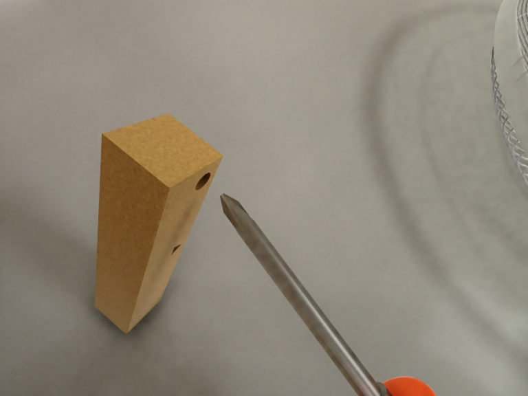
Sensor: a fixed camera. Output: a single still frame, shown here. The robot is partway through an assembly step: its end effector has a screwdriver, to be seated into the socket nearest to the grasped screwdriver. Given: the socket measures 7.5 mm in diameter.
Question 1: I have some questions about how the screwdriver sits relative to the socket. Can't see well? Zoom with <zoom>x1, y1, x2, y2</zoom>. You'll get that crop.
<zoom>170, 120, 320, 270</zoom>
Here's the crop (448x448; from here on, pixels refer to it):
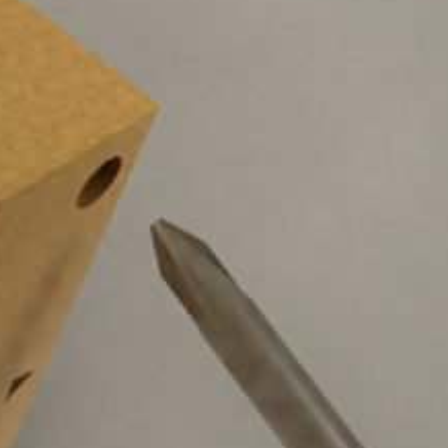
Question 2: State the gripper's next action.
Swing the screwdriver's back end 15° toward the top of the picture, pivoting on its leading end. Shift the screwdriver 0.19 cm to the far side. Then slide it straight in.
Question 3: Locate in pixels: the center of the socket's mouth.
(99, 182)
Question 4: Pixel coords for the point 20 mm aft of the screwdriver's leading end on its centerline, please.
(266, 370)
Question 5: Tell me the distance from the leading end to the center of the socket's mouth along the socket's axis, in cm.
0.84 cm
